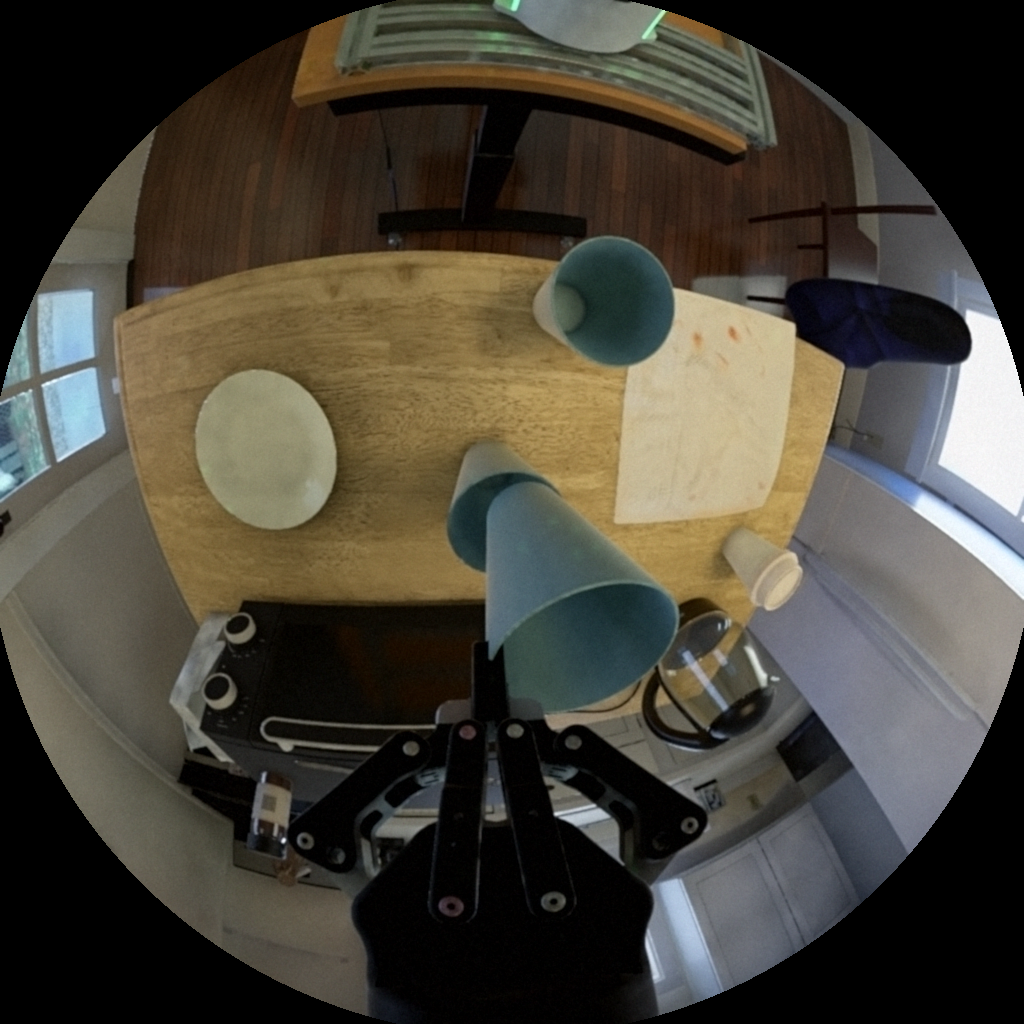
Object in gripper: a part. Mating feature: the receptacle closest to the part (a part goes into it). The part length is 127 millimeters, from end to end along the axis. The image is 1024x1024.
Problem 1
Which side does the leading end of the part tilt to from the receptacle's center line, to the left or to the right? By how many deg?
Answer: 1° left
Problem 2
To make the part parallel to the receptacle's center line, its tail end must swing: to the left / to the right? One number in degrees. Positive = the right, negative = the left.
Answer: -1
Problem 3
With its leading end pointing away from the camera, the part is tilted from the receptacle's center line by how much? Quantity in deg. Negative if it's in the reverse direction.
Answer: 0
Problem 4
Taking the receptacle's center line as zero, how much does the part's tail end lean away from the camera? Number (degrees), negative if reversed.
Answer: 0
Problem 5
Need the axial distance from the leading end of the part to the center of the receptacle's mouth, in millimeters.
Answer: 3
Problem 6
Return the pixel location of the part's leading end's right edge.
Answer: (559, 502)
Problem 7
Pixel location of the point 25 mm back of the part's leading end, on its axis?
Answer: (533, 534)
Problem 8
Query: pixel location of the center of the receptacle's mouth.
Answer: (508, 527)
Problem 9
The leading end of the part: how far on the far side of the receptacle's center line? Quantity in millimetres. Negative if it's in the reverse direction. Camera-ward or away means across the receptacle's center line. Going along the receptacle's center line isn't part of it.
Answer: -7
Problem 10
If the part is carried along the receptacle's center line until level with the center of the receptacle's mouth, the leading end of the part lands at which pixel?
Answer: (523, 513)
